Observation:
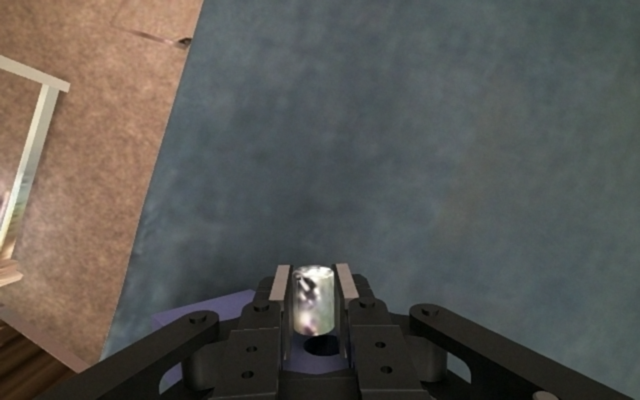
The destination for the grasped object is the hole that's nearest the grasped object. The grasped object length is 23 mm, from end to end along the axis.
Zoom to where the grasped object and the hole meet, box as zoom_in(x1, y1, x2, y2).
zoom_in(230, 250, 360, 380)
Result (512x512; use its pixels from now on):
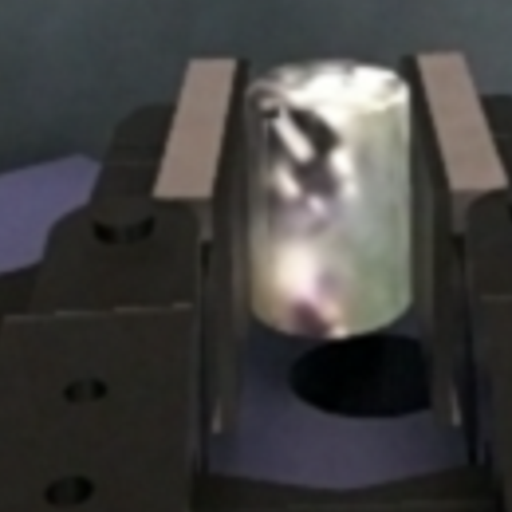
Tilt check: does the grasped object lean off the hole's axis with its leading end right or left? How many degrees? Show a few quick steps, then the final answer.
Leading end at (331, 298)
20 mm back along its center line: (329, 113)
If it were straight, that would be at (329, 109)
The difference has a component of 0.2 px right
At about 9.75 px/mm, that's 0.2 / 9.75 = 0.0 mm
Its tail end leans asin(0.0 / 20) = 0° that way
Answer: 0 degrees
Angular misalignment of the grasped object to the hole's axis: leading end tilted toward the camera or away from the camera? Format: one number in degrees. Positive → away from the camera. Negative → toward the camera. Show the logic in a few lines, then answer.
Leading end at (331, 298)
20 mm back along its center line: (329, 113)
If it were straight, that would be at (329, 109)
The difference has a component of 3.3 px toward the camera
At about 2.88 px/mm, that's 3.3 / 2.88 = 1.1 mm
Its tail end leans asin(1.1 / 20) = 3° that way, so its leading end points away from the camera
Answer: +3
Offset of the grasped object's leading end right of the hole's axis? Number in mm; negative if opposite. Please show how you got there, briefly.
Leading end at (331, 298), hole at (376, 374)
Gap along the axis ≈ 8.3 mm
Pushed straight in, it lands at (332, 374)
Its miss has a component of 44.0 px left
Scale that way ≈ 9.56 px/mm
Offset = 44.0 / 9.56 = 4.6 mm
Answer: -4.6
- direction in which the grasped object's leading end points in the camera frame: [0.01, 0.99, 0.13]
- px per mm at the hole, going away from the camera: 4.6
